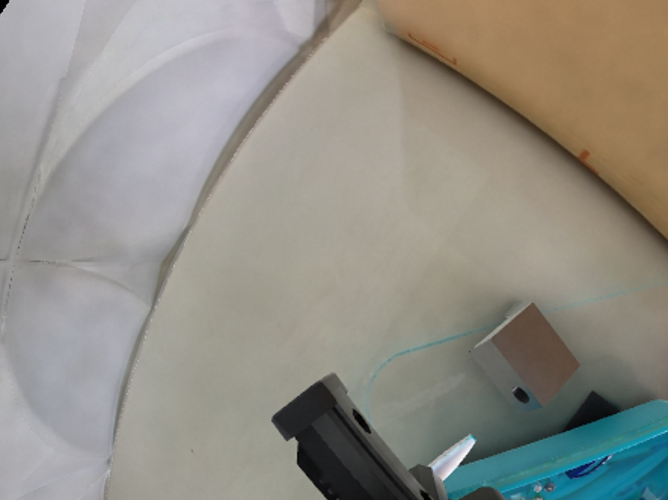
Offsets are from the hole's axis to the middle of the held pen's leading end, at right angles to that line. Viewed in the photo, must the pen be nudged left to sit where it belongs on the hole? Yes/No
No
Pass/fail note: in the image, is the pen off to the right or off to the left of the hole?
Off to the left
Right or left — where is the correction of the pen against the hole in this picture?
Right
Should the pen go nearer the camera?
Yes
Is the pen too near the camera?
No
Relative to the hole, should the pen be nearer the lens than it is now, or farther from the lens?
Nearer
